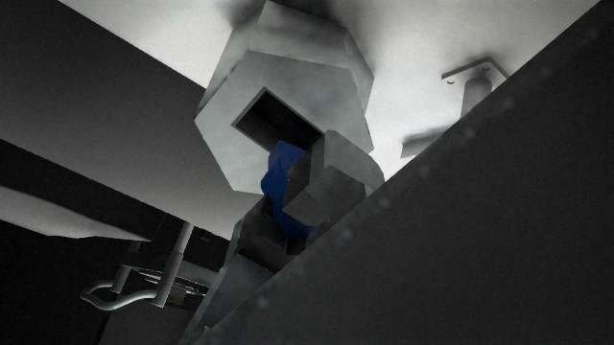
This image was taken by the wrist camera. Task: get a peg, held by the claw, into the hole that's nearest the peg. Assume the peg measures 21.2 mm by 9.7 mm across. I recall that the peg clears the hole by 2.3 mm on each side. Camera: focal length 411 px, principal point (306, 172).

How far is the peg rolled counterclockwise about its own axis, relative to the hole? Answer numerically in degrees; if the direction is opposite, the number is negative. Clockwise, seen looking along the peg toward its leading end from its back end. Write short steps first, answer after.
Across its leading end, its midline runs from (273, 148) to (330, 172)
Matched to the hole, that would run from (277, 144) to (326, 175)
So it's rolled about 10° counterclockwise
So: 10
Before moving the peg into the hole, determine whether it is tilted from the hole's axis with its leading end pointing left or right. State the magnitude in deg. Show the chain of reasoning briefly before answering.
Leading end at (302, 160)
20 mm back along its center line: (307, 213)
If it were straight, that would be at (303, 206)
The difference has a component of 4.9 px right
At about 4.13 px/mm, that's 4.9 / 4.13 = 1.2 mm
Its back end leans asin(1.2 / 20) = 3° that way, so its leading end points left
So: Left, 3°
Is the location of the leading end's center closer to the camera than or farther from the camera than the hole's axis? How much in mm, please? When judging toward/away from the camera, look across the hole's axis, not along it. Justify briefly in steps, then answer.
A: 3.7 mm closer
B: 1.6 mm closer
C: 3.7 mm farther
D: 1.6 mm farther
Leading end at (302, 160), hole at (285, 135)
Gap along the axis ≈ 7.6 mm
Pushed straight in, it lands at (302, 146)
Its miss has a component of 11.0 px farther from the camera
Scale that way ≈ 2.96 px/mm
Offset = 11.0 / 2.96 = 3.7 mm
So: C
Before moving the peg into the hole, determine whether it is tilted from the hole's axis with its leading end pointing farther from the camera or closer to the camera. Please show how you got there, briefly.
Leading end at (302, 160)
20 mm back along its center line: (307, 213)
If it were straight, that would be at (303, 206)
The difference has a component of 7.4 px farther from the camera
At about 3.19 px/mm, that's 7.4 / 3.19 = 2.3 mm
Its back end leans asin(2.3 / 20) = 7° that way, so its leading end points closer to the camera
So: Closer
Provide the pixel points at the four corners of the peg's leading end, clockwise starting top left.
(279, 139), (336, 164), (323, 179), (267, 156)
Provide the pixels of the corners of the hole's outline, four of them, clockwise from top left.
(265, 90), (335, 144), (303, 174), (234, 126)
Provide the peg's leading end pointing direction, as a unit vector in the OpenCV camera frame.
[-0.07, -0.66, 0.75]
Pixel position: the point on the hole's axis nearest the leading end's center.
(285, 148)
